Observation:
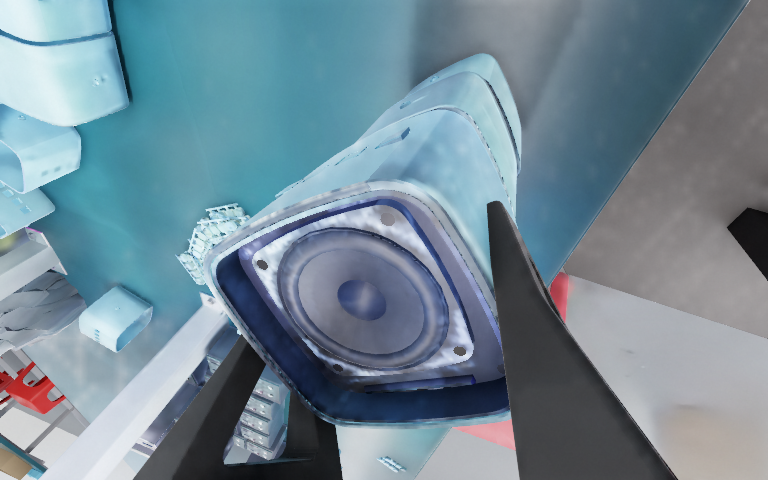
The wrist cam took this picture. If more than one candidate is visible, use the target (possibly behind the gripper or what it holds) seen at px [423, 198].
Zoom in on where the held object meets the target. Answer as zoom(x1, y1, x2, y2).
zoom(180, 20, 630, 470)
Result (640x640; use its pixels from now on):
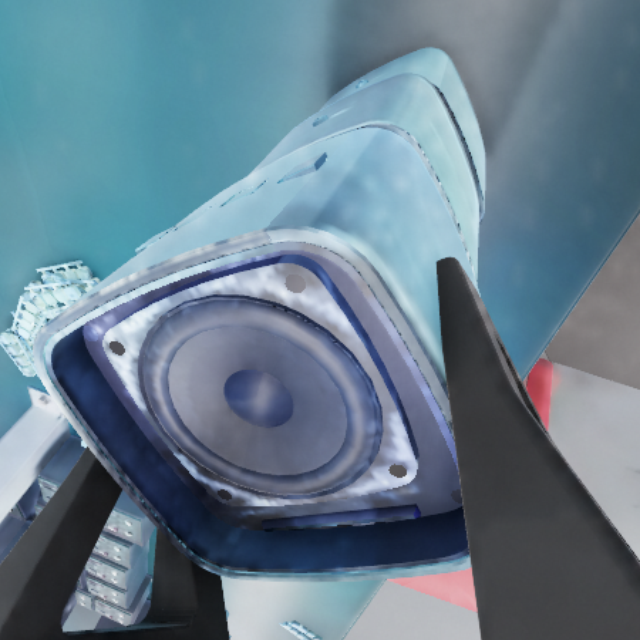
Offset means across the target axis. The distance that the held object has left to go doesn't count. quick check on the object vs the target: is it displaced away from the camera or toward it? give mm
toward the camera, 8.2 mm
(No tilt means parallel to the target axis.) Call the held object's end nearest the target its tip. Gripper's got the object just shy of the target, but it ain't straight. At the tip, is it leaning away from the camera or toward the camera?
Away
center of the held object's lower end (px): (330, 285)
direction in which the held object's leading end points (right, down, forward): [0.29, -0.50, 0.81]
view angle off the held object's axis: 31°
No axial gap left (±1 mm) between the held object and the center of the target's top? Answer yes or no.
no
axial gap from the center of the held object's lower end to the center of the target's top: 31.6 mm
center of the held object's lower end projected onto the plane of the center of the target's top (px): (353, 233)
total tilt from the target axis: 6°
